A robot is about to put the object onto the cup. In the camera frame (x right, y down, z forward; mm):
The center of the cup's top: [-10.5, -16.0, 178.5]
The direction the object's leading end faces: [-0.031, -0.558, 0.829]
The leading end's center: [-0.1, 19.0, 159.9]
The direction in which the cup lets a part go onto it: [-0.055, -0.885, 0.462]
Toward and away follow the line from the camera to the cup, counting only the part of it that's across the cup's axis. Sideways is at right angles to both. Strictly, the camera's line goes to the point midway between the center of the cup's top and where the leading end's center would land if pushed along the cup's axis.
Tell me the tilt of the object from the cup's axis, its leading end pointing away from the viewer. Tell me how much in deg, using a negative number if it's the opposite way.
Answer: +28
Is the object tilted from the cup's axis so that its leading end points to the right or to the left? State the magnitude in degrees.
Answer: 1° right
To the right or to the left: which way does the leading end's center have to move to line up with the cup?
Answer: left
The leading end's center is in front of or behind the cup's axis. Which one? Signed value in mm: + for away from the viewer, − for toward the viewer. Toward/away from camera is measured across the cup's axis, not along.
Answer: 0
